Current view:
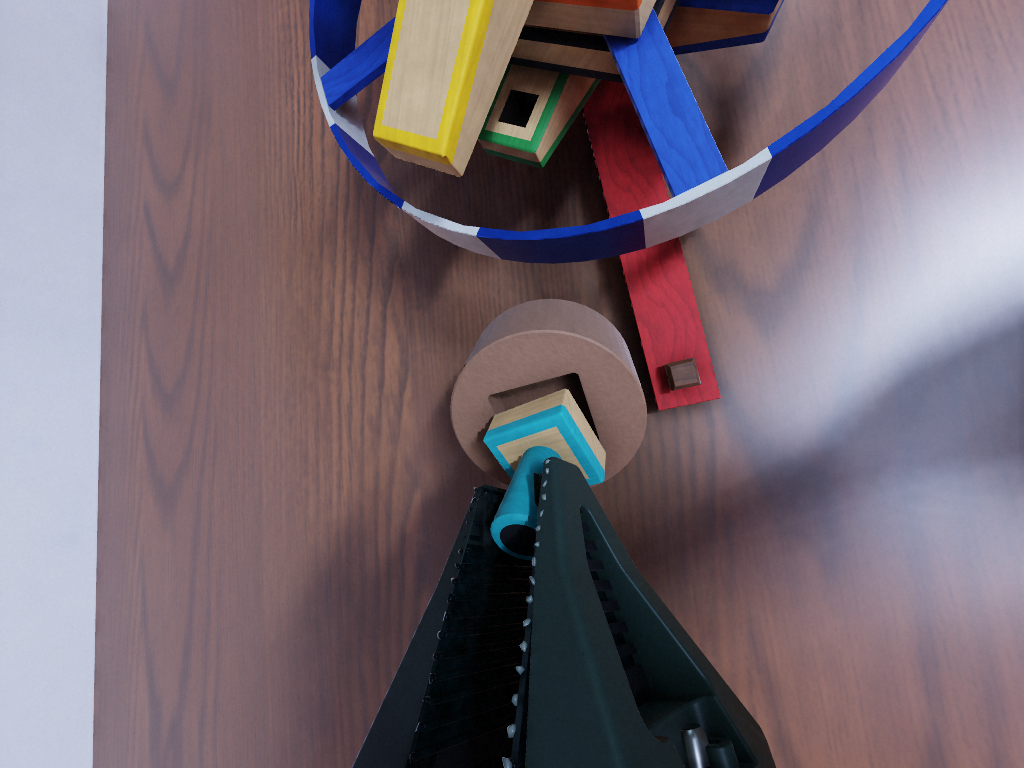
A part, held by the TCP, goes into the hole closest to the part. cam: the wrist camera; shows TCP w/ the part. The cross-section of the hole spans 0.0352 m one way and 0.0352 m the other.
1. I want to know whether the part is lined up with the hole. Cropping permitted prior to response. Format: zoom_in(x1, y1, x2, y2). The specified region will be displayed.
zoom_in(390, 400, 650, 660)
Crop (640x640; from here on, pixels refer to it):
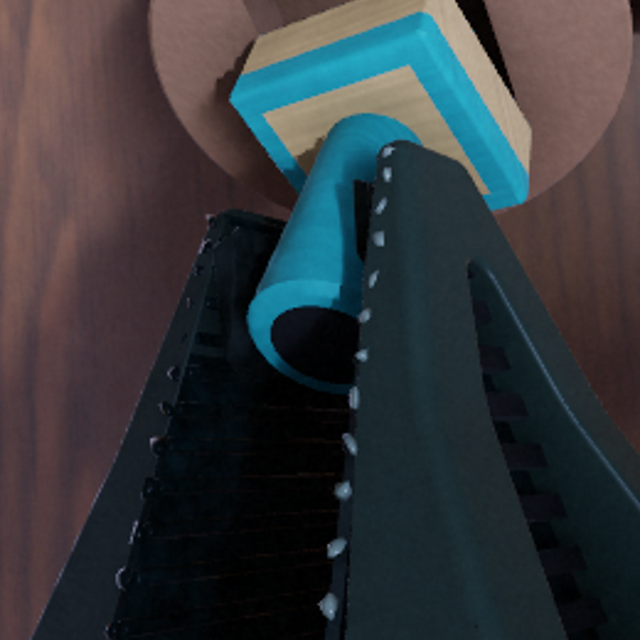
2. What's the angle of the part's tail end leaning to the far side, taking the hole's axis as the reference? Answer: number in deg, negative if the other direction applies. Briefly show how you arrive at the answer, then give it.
If it were straight, the part would be seen about 36° from end-on
It's seen about 40° from end-on
Its tail end leans 40 - 36 = 4° to the far side, so its leading end points to the near side
Final answer: +4
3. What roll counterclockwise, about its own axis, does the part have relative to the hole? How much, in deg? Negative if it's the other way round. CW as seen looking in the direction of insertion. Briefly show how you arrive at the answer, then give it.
Across its leading end, its midline runs from [307, 109] to [488, 50]
Matched to the hole, that would run from [299, 95] to [495, 66]
So it's rolled about 11° counterclockwise
Final answer: +11
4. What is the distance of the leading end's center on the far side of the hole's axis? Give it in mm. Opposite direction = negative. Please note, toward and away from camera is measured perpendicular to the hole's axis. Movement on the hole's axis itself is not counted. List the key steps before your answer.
Leading end at [393, 81], hole at [382, 55]
Gap along the axis ≈ 5.4 mm
Pushed straight in, it lands at [394, 61]
Its miss has a component of 4.5 px to the far side
Scale that way ≈ 5.3 px/mm
Offset = 4.5 / 5.3 = 0.8 mm
Final answer: +0.8
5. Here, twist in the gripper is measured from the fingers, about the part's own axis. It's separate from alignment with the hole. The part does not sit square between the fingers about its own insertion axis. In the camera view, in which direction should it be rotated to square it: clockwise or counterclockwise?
Counterclockwise
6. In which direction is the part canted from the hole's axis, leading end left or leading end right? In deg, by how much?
6° right
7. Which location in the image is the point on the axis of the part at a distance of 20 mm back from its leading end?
[369, 174]
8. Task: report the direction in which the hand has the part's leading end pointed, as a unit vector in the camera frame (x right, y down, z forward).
[0.24, -0.52, 0.82]
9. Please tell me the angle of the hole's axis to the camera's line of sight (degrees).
34
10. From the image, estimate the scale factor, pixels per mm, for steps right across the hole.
6.4
